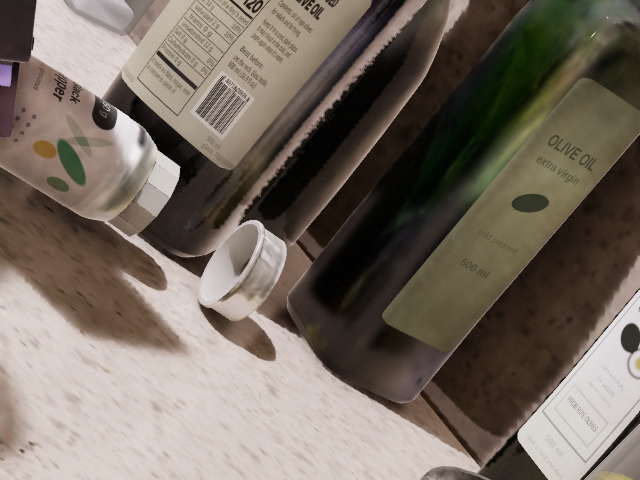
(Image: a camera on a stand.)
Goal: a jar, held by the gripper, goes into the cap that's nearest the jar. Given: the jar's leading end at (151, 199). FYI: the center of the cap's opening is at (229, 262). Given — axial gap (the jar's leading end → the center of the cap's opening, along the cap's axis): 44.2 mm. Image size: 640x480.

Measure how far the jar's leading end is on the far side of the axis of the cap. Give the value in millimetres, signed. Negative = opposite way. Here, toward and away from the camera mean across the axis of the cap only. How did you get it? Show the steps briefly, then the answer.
Leading end at (151, 199), cap at (229, 262)
Gap along the axis ≈ 44.2 mm
Pushed straight in, it lands at (232, 256)
Its miss has a component of 1.0 px away from the camera
Scale that way ≈ 0.89 px/mm
Offset = 1.0 / 0.89 = 1.1 mm
Final answer: 1.1
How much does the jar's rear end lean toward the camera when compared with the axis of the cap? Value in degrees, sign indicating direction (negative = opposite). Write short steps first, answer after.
Leading end at (151, 199)
50 mm back along its center line: (56, 131)
If it were straight, that would be at (56, 132)
The difference has a component of 0.8 px away from the camera
At about 0.72 px/mm, that's 0.8 / 0.72 = 1.1 mm
Its rear end leans asin(1.1 / 50) = 1° that way, so its leading end points toward the camera
Final answer: -1
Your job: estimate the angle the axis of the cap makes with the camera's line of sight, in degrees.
68 deg
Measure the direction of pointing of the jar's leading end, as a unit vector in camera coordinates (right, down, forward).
[0.75, 0.55, 0.37]
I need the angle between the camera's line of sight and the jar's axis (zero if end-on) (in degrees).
72 deg
